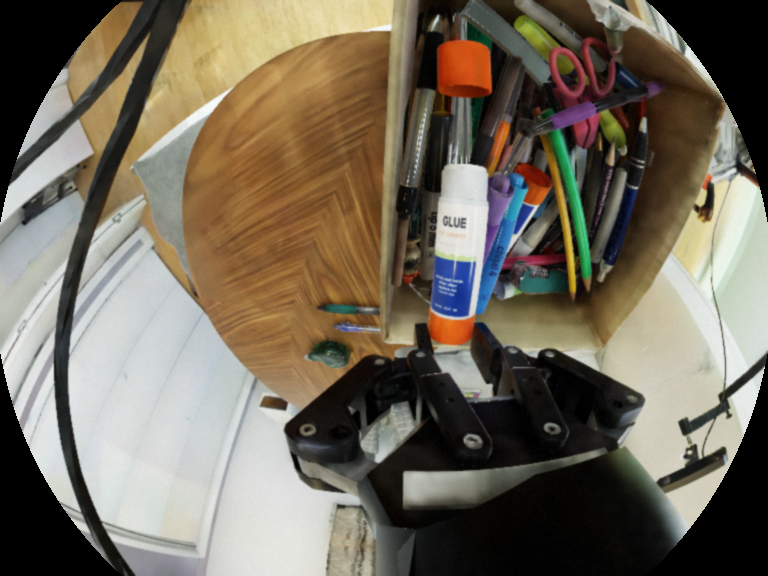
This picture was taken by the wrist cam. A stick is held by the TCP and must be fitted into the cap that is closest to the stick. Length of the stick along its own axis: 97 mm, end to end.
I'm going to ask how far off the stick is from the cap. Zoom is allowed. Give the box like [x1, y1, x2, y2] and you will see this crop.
[320, 0, 660, 340]
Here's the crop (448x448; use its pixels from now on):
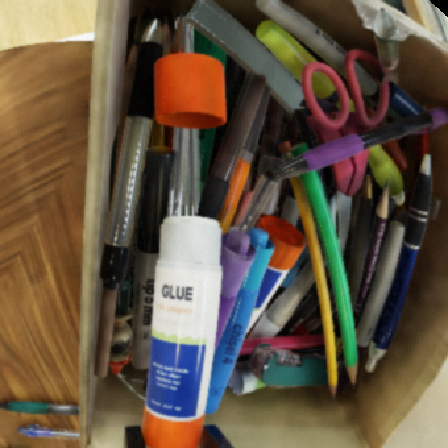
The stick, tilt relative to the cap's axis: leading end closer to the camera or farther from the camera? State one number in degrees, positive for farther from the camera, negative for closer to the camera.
8
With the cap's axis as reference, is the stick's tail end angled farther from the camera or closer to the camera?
Closer
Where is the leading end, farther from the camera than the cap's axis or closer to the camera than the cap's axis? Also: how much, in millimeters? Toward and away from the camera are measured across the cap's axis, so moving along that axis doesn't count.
Farther, 0.3 mm
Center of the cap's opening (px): (190, 120)
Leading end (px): (191, 219)
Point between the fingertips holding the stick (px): (169, 444)
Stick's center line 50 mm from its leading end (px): (184, 342)
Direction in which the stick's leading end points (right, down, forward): [0.01, -0.95, -0.32]
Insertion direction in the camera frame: [-0.03, -0.90, -0.44]
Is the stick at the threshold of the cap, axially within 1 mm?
No
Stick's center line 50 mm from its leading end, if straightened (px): (185, 338)
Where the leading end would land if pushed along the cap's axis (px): (190, 120)
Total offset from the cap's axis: 0.3 mm
